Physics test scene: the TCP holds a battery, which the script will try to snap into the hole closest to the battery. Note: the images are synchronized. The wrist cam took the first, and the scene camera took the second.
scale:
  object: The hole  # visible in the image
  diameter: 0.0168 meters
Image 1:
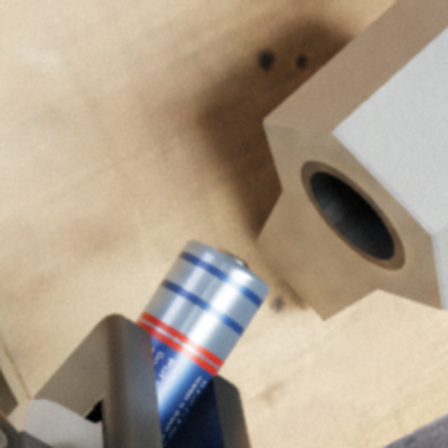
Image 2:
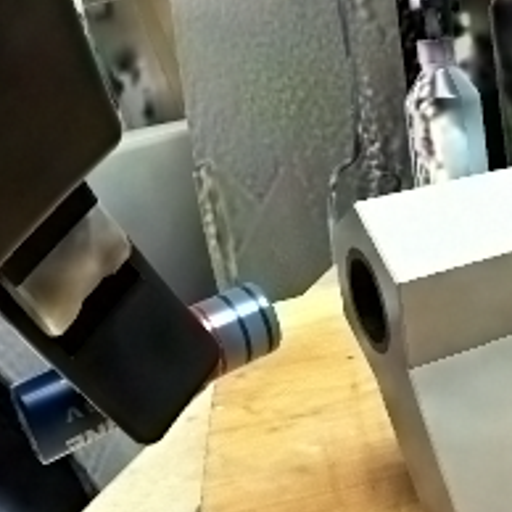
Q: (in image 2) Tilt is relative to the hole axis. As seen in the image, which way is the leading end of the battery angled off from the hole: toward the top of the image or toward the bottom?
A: top

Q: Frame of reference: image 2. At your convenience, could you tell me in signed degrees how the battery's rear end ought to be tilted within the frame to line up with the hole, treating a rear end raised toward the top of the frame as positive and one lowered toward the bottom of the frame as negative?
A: +7°

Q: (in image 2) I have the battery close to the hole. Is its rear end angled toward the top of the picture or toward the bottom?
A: Bottom

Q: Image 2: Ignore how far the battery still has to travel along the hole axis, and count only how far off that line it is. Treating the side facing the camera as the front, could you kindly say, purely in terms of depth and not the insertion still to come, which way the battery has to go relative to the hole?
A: Toward the front

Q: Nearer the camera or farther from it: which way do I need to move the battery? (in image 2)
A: Nearer the camera.

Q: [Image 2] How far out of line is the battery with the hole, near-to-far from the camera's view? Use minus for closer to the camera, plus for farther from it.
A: +7.1 mm

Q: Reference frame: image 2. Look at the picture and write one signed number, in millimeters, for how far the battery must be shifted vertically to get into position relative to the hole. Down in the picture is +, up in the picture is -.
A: +2.9 mm

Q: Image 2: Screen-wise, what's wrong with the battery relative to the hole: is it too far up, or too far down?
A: It's too far up on the screen.

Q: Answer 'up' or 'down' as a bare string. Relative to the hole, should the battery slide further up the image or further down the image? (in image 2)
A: down

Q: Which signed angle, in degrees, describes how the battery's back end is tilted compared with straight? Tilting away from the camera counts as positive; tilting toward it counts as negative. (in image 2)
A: -16°

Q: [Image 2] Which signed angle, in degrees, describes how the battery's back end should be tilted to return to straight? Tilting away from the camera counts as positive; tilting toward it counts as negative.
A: +16°
